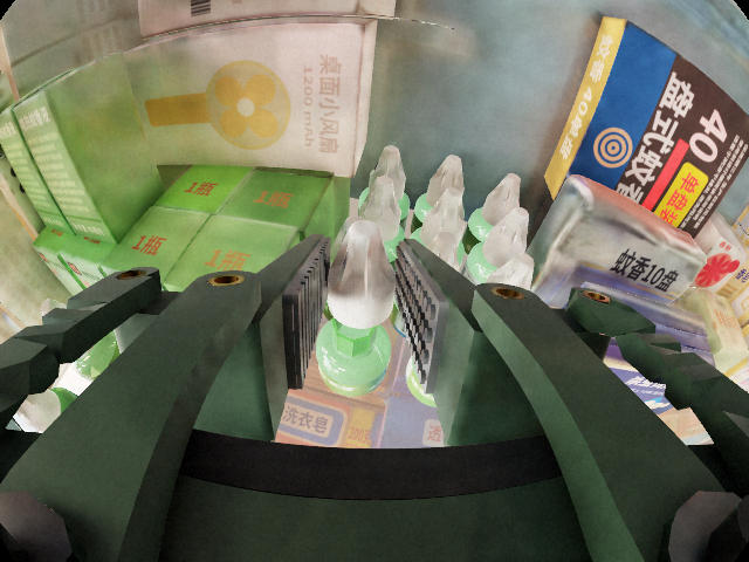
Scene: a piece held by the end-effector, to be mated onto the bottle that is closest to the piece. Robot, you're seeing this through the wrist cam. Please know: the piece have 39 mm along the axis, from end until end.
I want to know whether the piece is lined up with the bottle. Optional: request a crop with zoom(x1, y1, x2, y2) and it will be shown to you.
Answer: zoom(280, 180, 460, 360)
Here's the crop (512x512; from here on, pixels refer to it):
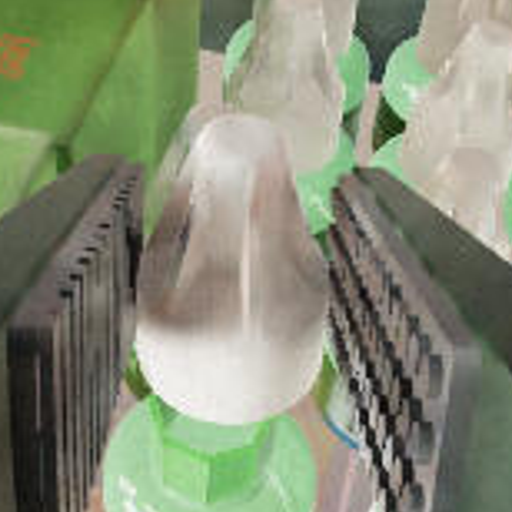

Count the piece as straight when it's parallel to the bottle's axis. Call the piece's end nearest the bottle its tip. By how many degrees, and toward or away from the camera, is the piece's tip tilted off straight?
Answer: 3.7 degrees, toward the camera.

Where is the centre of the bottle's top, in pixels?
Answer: (213, 403)

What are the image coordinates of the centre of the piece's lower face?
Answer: (229, 347)

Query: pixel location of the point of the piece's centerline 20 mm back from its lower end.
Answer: (235, 251)

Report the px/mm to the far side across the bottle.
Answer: 5.4

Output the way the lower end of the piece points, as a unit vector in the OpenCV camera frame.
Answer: [-0.07, 0.66, 0.74]

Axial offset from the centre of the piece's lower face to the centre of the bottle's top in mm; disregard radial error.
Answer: 16 mm

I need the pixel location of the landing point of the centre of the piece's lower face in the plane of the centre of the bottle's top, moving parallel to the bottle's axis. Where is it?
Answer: (225, 404)

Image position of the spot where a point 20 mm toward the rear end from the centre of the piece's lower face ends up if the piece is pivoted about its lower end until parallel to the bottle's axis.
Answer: (236, 258)
